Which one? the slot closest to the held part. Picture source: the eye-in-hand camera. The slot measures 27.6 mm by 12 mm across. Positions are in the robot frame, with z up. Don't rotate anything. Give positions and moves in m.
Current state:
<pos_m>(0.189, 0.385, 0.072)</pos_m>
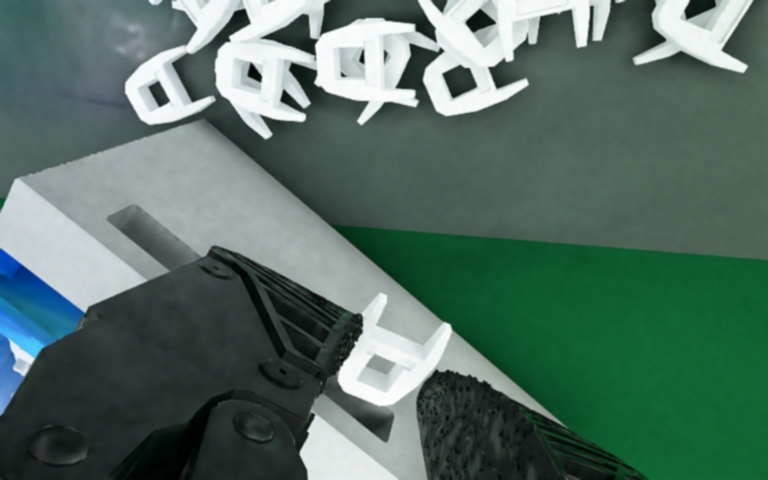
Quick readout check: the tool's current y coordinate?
0.385
